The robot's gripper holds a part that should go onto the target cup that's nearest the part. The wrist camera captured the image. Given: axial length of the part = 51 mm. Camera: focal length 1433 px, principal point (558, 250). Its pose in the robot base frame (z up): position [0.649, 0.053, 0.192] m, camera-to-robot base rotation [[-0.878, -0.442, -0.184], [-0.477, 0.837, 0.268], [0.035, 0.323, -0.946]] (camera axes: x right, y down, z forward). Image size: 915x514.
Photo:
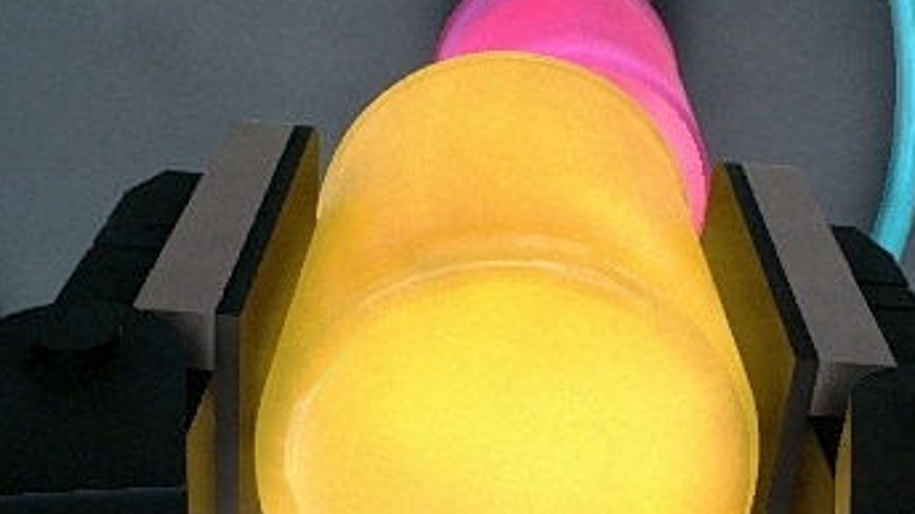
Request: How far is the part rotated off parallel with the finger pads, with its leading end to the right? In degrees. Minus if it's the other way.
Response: 0
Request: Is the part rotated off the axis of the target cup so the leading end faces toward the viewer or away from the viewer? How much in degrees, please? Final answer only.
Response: 0°
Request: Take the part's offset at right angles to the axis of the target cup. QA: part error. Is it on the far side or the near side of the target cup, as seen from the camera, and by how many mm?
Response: Far side, 3 mm
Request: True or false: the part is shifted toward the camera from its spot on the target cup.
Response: False
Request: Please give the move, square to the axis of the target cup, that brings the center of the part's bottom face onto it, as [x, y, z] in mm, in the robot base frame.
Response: [-4.3, -6.3, 0.0]
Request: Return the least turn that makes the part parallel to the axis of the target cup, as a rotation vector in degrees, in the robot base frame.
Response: [0, 0, 0]
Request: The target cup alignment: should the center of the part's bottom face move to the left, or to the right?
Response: right
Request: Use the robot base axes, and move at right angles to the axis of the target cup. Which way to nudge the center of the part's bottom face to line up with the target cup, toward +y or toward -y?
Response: -y
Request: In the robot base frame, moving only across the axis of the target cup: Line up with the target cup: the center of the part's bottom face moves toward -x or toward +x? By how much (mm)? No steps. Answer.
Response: -x, 4 mm
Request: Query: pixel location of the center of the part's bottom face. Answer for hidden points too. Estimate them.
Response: (504, 234)
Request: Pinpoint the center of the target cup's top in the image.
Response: (572, 198)
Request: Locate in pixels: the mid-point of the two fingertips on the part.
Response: (508, 274)
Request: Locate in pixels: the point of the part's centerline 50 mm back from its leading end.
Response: (508, 471)
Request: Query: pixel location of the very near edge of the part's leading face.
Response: (489, 50)
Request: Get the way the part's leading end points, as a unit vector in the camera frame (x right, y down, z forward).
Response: [-0.04, -0.33, 0.94]
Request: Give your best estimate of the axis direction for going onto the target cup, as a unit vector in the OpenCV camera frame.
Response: [-0.03, -0.32, 0.95]
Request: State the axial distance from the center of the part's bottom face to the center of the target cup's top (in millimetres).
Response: 1 mm
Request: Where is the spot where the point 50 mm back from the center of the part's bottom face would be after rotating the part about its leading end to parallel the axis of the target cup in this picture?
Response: (504, 467)
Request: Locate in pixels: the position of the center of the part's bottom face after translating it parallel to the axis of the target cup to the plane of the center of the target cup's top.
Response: (504, 231)
